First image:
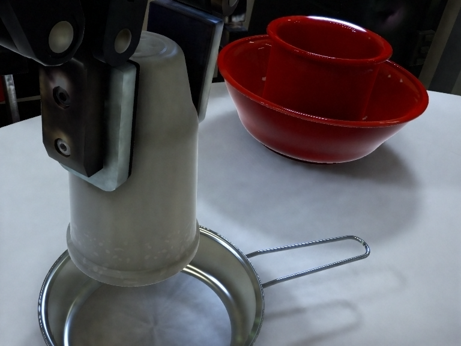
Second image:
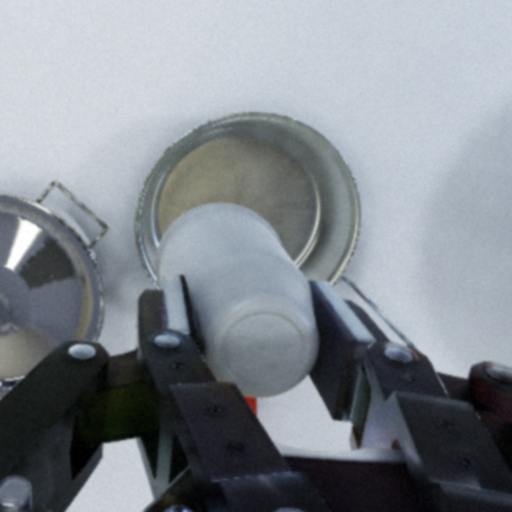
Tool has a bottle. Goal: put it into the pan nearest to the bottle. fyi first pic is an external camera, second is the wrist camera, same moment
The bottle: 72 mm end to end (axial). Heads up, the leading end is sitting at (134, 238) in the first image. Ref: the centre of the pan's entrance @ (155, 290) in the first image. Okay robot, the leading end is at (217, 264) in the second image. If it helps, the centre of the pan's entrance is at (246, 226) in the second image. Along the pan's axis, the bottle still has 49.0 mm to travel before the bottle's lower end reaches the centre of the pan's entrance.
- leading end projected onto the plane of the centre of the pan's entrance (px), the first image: (133, 324)
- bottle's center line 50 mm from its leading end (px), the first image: (133, 114)
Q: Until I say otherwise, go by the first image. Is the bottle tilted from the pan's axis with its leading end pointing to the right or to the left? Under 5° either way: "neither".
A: neither
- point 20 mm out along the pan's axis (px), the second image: (256, 237)
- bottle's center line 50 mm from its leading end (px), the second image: (245, 316)
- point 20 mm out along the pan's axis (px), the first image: (157, 259)
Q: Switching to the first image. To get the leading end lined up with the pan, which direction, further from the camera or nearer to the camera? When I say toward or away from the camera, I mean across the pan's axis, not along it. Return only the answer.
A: further
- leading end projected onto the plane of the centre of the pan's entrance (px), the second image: (201, 230)
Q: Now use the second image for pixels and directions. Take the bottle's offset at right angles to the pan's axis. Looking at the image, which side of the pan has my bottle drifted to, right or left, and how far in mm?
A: Left, 19.9 mm
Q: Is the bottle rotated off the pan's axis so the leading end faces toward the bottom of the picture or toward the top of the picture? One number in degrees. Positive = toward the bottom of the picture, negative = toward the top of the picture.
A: 1
